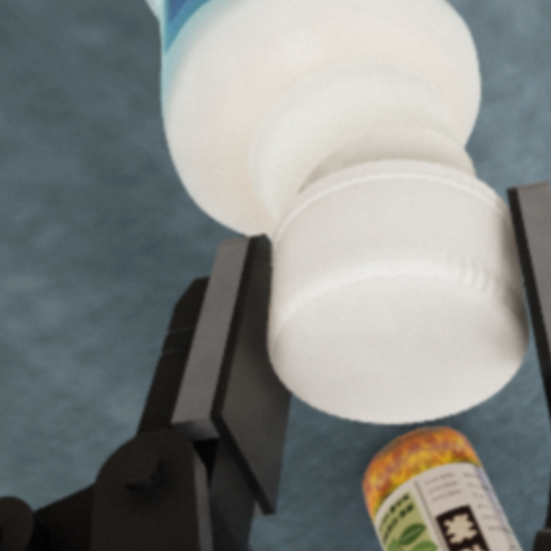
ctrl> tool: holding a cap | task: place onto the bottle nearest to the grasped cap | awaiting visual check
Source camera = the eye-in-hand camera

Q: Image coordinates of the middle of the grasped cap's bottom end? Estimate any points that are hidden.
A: (396, 248)
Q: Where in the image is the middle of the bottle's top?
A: (386, 210)
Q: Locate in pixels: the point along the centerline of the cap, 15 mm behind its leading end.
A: (399, 323)
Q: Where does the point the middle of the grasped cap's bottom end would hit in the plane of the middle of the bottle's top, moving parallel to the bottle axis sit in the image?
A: (376, 212)
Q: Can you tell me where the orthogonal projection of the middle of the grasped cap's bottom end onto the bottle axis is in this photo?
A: (405, 246)
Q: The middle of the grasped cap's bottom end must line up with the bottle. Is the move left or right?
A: Right
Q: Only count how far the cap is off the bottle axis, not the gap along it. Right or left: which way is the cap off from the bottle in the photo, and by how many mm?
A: Left, 2 mm
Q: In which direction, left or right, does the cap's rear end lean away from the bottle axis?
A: Left
